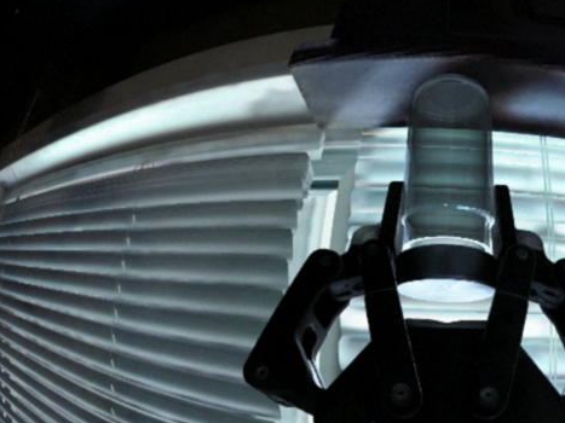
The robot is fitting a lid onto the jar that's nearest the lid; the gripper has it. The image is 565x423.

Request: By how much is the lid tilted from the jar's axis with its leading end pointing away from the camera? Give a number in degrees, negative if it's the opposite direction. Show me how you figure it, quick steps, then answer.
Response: If it were straight, the lid would be seen about 75° from end-on
It's seen about 72° from end-on
Its back end leans 75 - 72 = 3° nearer to the camera, so its leading end points further from the camera
Answer: +3

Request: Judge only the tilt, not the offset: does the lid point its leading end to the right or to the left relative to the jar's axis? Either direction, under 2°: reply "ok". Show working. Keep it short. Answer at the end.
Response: Leading end at (446, 262)
10 mm back along its center line: (445, 283)
If it were straight, that would be at (445, 284)
The difference has a component of 0.0 px to the left
At about 2.3 px/mm, that's 0.0 / 2.3 = 0.0 mm
Its back end leans asin(0.0 / 10) = 0° that way
Answer: ok

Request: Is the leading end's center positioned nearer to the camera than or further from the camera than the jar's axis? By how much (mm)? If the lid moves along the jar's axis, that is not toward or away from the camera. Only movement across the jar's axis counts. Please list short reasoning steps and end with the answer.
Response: Leading end at (446, 262), jar at (446, 250)
Gap along the axis ≈ 5.1 mm
Pushed straight on, it lands at (447, 250)
Its miss has a component of 0.6 px further from the camera
Scale that way ≈ 0.64 px/mm
Offset = 0.6 / 0.64 = 0.9 mm
Answer: Further, 0.9 mm

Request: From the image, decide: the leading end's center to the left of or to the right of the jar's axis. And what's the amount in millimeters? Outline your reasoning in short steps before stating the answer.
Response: Leading end at (446, 262), jar at (446, 250)
Gap along the axis ≈ 5.1 mm
Pushed straight on, it lands at (447, 250)
Its miss has a component of 0.9 px to the right
Scale that way ≈ 2.25 px/mm
Offset = 0.9 / 2.25 = 0.4 mm
Answer: Right, 0.4 mm

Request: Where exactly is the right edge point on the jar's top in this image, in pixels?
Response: (489, 252)

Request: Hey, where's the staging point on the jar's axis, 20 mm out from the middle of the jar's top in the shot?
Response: (444, 295)
